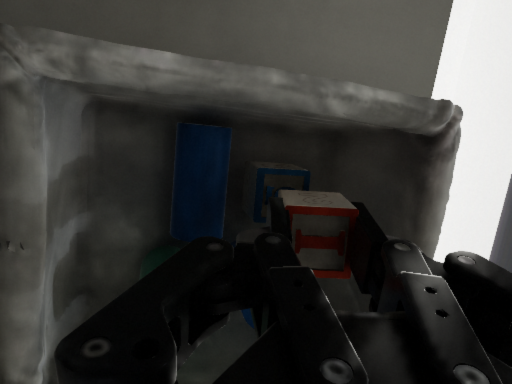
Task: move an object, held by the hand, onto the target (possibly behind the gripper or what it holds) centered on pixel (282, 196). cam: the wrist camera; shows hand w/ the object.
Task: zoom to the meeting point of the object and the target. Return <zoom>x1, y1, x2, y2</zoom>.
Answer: <zoom>190, 110, 360, 280</zoom>
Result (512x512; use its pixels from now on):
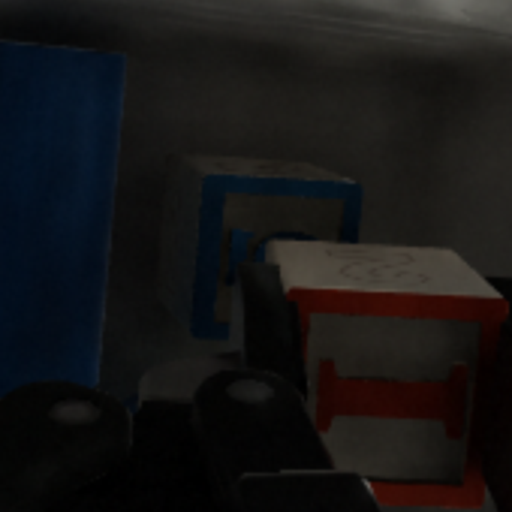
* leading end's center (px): (351, 336)
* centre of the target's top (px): (277, 260)
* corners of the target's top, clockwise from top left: (203, 172), (365, 181), (348, 343), (188, 340)
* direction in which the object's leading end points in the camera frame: [-0.03, -0.22, 0.97]
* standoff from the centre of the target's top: 27 mm
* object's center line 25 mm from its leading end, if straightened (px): (418, 383)
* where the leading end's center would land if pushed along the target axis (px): (298, 297)
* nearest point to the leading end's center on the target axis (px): (329, 294)

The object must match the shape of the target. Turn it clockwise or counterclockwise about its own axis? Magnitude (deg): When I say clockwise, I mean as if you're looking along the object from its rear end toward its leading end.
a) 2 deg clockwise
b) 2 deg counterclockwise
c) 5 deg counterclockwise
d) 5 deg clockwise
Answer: a

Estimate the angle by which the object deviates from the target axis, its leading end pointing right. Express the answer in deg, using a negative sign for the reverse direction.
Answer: +12

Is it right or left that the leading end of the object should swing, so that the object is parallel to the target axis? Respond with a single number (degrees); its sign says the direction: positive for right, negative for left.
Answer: -12

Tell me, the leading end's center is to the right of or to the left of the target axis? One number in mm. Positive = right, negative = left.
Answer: +4

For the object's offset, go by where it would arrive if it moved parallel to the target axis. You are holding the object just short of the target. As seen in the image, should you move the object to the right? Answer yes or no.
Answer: No

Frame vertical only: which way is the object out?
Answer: Toward the bottom

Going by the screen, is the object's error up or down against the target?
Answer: The error is down on the screen.

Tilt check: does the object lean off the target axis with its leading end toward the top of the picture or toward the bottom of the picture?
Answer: up

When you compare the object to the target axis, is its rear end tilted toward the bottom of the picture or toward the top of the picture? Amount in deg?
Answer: down, 2 deg
